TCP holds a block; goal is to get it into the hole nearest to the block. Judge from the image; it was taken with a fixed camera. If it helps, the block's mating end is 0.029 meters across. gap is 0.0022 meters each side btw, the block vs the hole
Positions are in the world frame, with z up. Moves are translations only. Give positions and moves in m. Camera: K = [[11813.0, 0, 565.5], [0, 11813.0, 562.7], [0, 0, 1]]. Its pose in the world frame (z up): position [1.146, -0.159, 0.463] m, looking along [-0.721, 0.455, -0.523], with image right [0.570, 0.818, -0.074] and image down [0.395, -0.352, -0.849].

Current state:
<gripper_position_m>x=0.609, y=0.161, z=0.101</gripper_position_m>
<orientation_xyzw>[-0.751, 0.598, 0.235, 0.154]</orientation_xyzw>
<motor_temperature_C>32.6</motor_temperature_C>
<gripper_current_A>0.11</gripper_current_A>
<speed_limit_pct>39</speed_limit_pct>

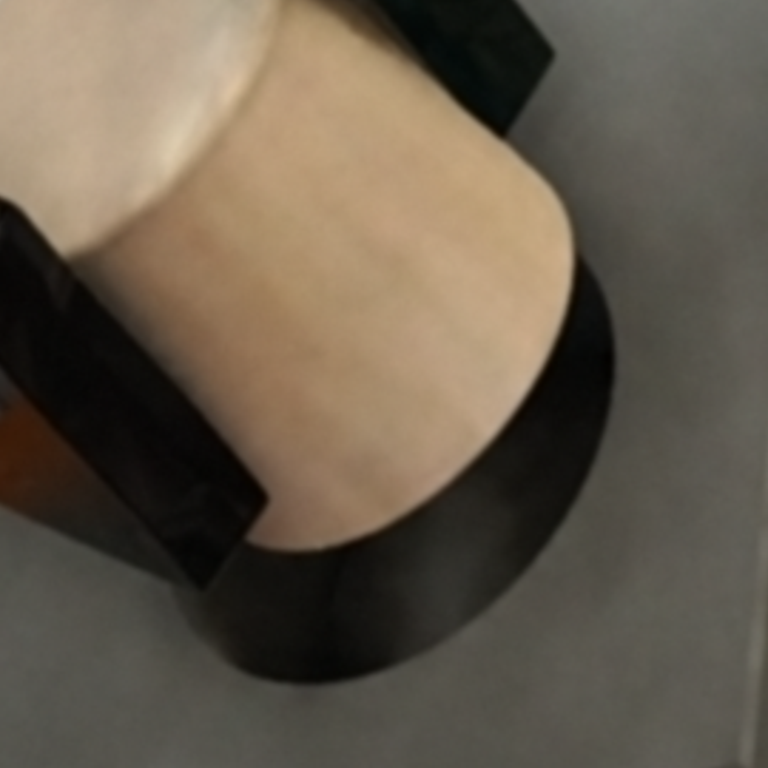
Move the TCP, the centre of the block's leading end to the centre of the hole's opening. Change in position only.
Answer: x=0.002, y=-0.002, z=-0.005
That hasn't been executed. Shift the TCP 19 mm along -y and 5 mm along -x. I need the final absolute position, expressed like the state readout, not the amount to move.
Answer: x=0.604, y=0.142, z=0.101
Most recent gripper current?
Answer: 0.11 A
